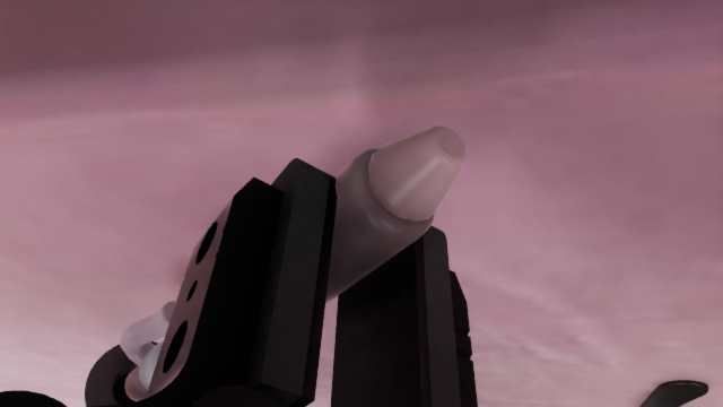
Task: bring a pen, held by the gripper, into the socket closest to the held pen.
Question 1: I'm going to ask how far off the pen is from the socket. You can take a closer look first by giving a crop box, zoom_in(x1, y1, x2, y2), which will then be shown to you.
zoom_in(80, 287, 200, 407)
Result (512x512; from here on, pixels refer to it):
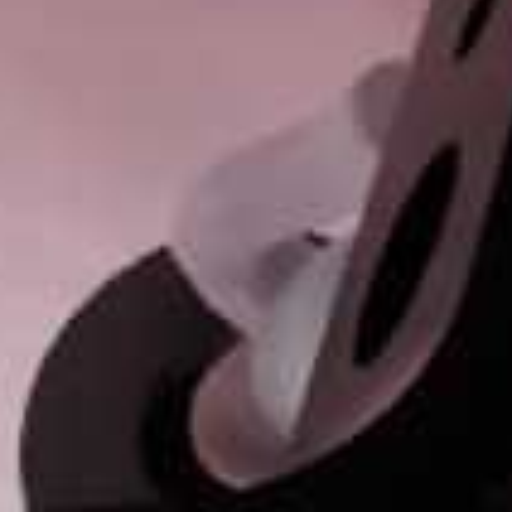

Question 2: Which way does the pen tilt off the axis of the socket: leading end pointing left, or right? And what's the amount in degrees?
Left, 12°

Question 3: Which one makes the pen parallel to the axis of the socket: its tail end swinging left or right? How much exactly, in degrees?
Left, 12°

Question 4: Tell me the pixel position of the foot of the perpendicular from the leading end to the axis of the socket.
x=247, y=415

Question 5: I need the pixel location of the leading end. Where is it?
x=261, y=421

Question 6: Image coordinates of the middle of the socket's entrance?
x=245, y=425

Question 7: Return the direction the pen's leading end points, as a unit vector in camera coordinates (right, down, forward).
[-0.55, 0.43, 0.72]

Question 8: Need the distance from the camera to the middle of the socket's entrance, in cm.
20.5 cm

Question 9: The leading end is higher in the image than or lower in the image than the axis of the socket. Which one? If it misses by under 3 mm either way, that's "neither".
neither

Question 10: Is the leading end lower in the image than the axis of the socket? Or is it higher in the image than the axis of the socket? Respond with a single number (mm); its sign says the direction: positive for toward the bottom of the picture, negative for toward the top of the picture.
0

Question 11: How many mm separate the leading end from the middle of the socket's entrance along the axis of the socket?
Can't tell exactly when looking along the axis: probably 0 to 7 mm. A side view would settle it.

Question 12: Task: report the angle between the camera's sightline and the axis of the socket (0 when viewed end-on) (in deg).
12°

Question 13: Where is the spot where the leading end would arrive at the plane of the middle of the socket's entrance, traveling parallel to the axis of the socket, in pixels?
x=258, y=431

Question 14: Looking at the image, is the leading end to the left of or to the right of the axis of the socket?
Right
